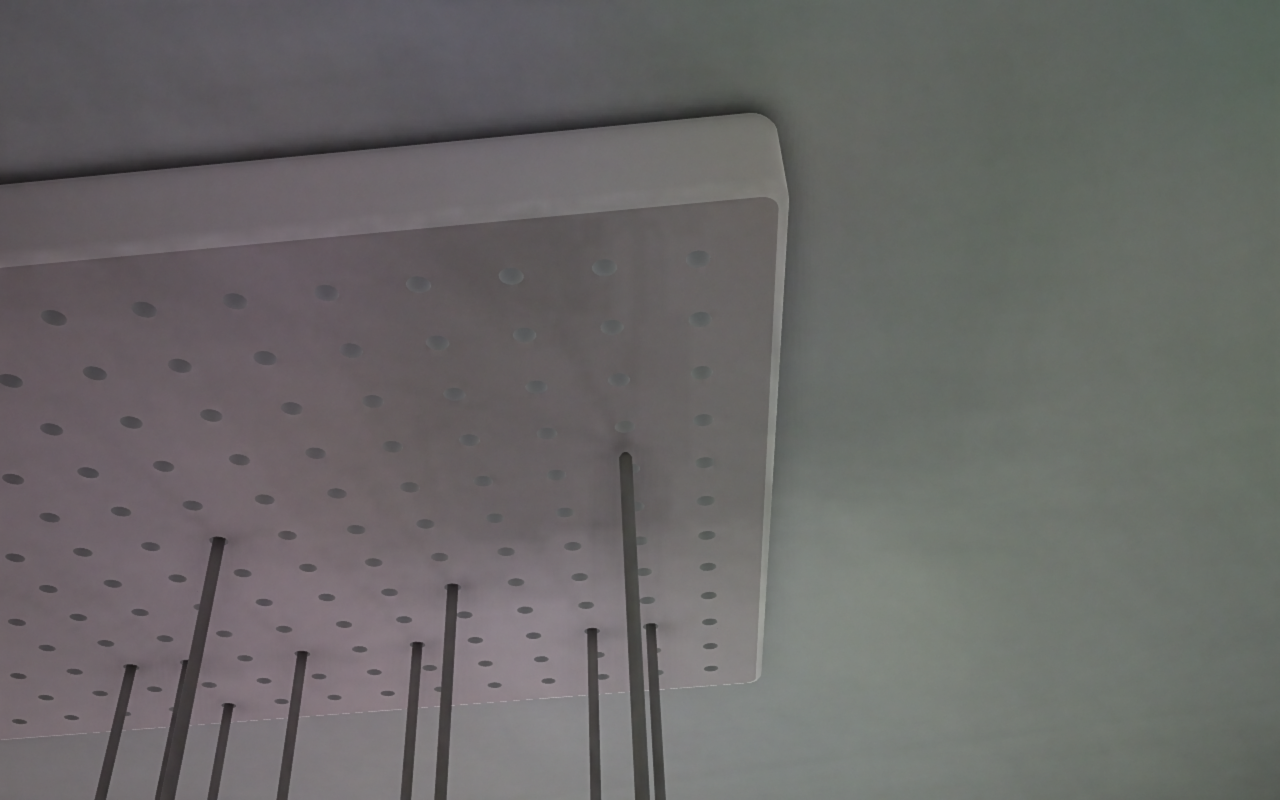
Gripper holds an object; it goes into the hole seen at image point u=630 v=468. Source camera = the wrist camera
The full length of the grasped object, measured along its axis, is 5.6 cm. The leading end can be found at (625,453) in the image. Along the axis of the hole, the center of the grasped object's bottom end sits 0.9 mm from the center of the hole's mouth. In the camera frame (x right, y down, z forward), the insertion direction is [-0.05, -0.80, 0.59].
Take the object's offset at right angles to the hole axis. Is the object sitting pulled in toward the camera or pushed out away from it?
Pulled in toward the camera, 5.0 mm.
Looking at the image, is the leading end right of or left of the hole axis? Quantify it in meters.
0.0005 m left
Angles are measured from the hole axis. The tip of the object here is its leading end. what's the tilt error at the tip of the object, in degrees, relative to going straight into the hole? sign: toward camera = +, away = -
+10°
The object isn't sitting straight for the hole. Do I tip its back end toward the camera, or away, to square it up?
Toward
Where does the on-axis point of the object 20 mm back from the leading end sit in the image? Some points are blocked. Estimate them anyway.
(632,604)
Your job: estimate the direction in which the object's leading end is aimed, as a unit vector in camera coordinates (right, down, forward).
[-0.05, -0.89, 0.45]
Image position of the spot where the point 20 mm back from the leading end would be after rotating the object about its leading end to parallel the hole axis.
(631,593)
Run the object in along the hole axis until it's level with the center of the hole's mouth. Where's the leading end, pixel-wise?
(625,447)
